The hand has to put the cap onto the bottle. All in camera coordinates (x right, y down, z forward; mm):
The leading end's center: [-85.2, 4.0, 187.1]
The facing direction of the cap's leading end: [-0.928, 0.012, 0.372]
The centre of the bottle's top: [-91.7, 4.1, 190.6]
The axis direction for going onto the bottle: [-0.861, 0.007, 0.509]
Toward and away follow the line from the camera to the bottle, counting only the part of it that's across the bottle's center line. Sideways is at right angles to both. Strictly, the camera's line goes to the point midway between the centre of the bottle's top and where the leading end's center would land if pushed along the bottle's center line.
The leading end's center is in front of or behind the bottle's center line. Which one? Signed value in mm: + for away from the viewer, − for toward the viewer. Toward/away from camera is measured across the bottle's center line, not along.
0

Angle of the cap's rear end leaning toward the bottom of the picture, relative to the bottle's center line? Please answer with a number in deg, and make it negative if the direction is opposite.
-1

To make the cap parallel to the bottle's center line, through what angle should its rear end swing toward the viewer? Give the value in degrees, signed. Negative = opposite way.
+9
